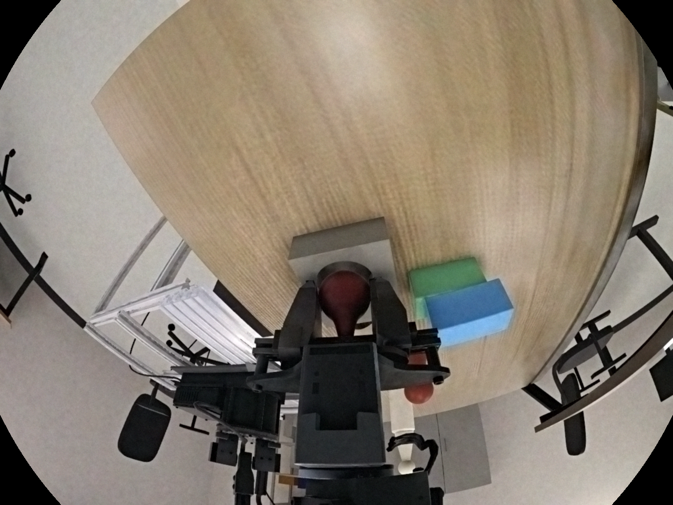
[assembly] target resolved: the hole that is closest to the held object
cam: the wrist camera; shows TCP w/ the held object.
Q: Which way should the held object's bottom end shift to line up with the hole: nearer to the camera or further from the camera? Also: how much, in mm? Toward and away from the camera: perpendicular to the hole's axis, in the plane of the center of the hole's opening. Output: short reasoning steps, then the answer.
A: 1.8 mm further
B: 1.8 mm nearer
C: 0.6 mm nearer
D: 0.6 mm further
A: Leading end at (344, 285), hole at (344, 282)
Gap along the axis ≈ 4.9 mm
Pushed straight in, it lands at (344, 280)
Its miss has a component of 1.8 px nearer to the camera
Scale that way ≈ 1.01 px/mm
Offset = 1.8 / 1.01 = 1.8 mm
So: A

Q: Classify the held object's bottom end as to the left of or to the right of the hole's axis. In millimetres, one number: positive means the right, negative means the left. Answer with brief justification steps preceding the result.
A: Leading end at (344, 285), hole at (344, 282)
Gap along the axis ≈ 4.9 mm
Pushed straight in, it lands at (344, 280)
Its miss has a component of 0.6 px to the left
Scale that way ≈ 1.5 px/mm
Offset = 0.6 / 1.5 = 0.4 mm
So: -0.4

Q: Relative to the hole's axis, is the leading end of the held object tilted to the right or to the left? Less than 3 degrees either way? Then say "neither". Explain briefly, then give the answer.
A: Leading end at (344, 285)
30 mm back along its center line: (345, 322)
If it were straight, that would be at (344, 324)
The difference has a component of 1.0 px to the right
At about 1.74 px/mm, that's 1.0 / 1.74 = 0.6 mm
Its back end leans asin(0.6 / 30) = 1° that way, so its leading end points to the left
So: neither

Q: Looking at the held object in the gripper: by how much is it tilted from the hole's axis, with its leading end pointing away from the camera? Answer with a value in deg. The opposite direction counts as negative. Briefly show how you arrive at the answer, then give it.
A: Leading end at (344, 285)
30 mm back along its center line: (345, 322)
If it were straight, that would be at (344, 324)
The difference has a component of 1.6 px nearer to the camera
At about 0.94 px/mm, that's 1.6 / 0.94 = 1.7 mm
Its back end leans asin(1.7 / 30) = 3° that way, so its leading end points further from the camera
So: 3
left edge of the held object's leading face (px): (321, 286)
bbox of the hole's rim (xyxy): [316, 261, 373, 300]
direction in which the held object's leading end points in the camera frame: [0.00, -0.61, 0.79]
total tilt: 3 degrees
